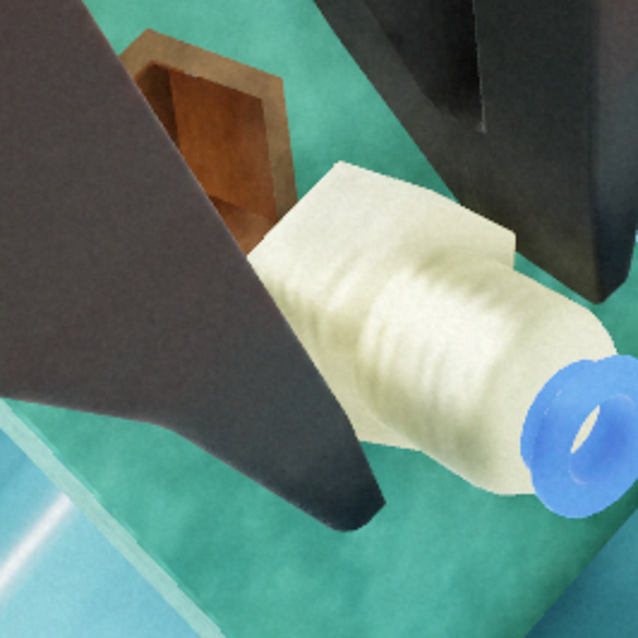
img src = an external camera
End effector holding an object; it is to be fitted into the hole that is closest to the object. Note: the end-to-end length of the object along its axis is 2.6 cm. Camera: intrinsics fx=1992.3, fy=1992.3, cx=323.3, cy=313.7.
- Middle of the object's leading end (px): (335, 281)
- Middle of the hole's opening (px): (171, 189)
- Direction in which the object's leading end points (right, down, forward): [-0.63, -0.39, 0.67]
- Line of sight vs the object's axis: 48 deg
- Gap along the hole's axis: 19.6 mm
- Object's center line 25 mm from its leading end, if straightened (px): (561, 382)
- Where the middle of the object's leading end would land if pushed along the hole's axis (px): (199, 220)
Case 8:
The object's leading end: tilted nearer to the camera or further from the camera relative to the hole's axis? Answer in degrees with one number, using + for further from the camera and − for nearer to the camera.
-12
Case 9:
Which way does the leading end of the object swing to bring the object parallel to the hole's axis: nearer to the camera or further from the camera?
Further
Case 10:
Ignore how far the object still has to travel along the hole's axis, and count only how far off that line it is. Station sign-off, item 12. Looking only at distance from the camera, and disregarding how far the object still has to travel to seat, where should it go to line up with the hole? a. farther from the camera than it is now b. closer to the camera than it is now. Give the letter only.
b
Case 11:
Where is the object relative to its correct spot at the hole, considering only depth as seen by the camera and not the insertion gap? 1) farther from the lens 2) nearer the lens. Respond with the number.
1
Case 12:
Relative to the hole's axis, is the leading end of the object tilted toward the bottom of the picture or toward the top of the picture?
Up
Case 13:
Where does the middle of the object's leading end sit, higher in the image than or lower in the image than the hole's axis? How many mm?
Lower, 1.3 mm
